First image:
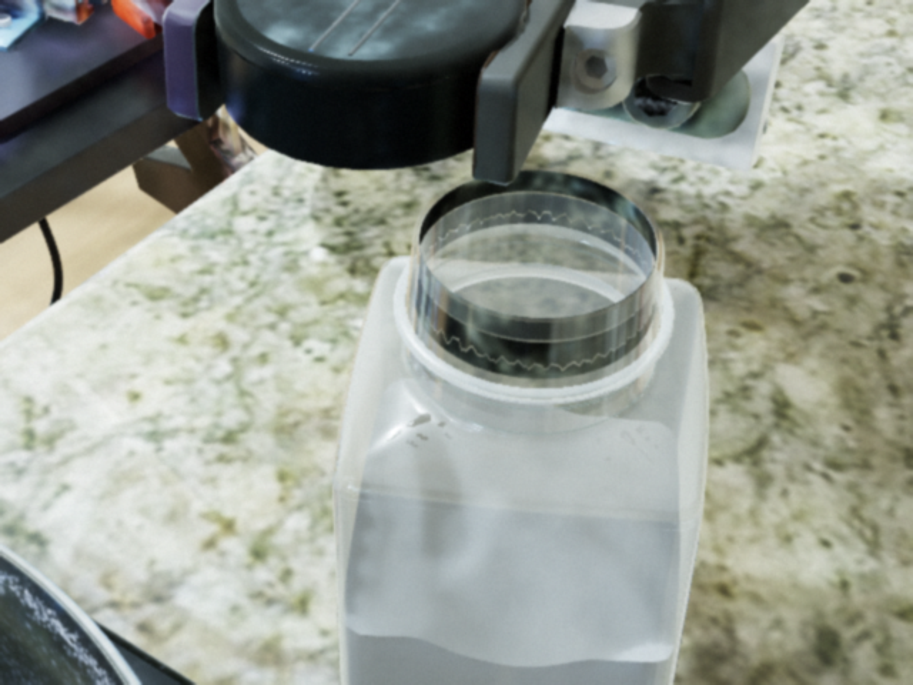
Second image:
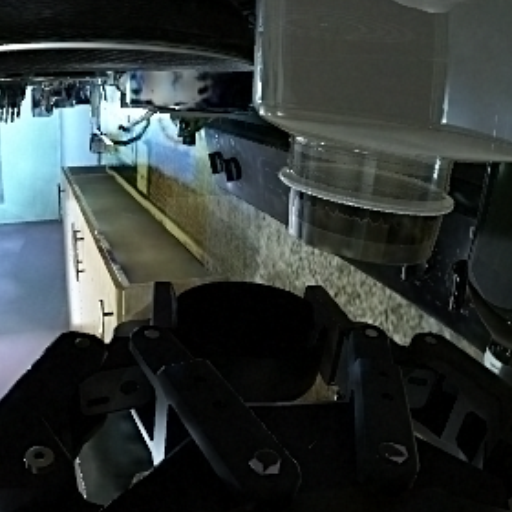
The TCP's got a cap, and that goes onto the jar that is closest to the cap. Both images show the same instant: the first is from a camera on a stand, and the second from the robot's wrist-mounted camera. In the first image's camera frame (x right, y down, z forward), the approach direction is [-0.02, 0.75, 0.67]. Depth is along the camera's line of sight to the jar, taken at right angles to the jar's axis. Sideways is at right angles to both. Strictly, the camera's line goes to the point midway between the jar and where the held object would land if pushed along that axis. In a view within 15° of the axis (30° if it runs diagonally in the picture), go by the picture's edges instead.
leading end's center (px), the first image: (372, 85)
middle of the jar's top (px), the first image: (538, 240)
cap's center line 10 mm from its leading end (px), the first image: (371, 37)
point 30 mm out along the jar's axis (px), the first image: (547, 109)
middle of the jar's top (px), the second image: (359, 235)
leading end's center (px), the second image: (249, 313)
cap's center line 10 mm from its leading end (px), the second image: (245, 339)
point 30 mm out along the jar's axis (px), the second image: (341, 319)
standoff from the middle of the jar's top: 30.8 mm
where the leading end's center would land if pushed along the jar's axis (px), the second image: (260, 226)
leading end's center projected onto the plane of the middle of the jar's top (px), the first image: (374, 219)
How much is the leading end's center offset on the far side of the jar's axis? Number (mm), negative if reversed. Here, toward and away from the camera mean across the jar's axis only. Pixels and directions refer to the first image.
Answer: 5.1
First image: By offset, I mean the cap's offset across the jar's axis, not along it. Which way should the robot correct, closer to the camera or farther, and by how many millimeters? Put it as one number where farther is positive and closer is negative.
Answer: -5.1 mm
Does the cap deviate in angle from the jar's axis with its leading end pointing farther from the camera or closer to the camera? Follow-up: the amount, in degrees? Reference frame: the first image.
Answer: 1° closer
